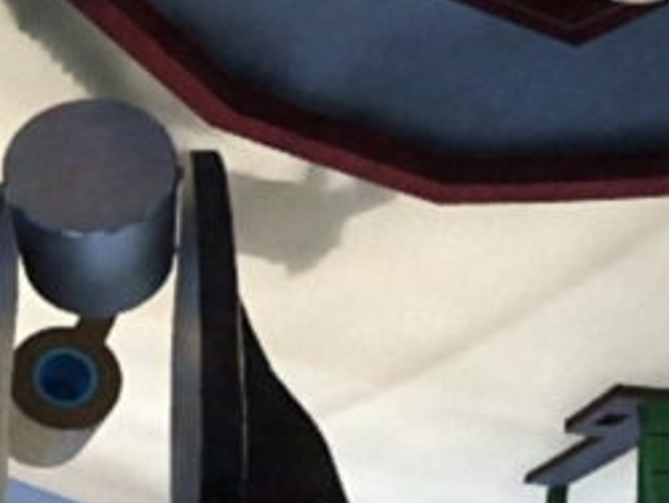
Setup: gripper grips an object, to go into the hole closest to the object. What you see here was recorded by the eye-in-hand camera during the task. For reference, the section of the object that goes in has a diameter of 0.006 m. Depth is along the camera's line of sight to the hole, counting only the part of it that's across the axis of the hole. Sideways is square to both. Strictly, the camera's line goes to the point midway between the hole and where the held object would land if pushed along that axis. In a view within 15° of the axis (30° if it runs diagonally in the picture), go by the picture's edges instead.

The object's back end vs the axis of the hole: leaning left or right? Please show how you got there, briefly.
Leading end at [104, 311]
30 mm back along its center line: [92, 198]
If it were straight, that would be at [148, 222]
The difference has a component of 60.8 px left
At about 8.41 px/mm, that's 60.8 / 8.41 = 7.2 mm
Its back end leans asin(7.2 / 30) = 14° that way, so its leading end points right
=> left
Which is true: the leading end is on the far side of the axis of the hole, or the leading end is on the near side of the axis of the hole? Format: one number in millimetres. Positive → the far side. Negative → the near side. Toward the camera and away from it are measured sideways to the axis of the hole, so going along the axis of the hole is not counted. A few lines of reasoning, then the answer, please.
Leading end at [104, 311], hole at [65, 377]
Gap along the axis ≈ 39.4 mm
Pushed straight in, it lands at [67, 384]
Its miss has a component of 6.0 px to the near side
Scale that way ≈ 4.99 px/mm
Offset = 6.0 / 4.99 = 1.2 mm
=> -1.2
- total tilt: 14°
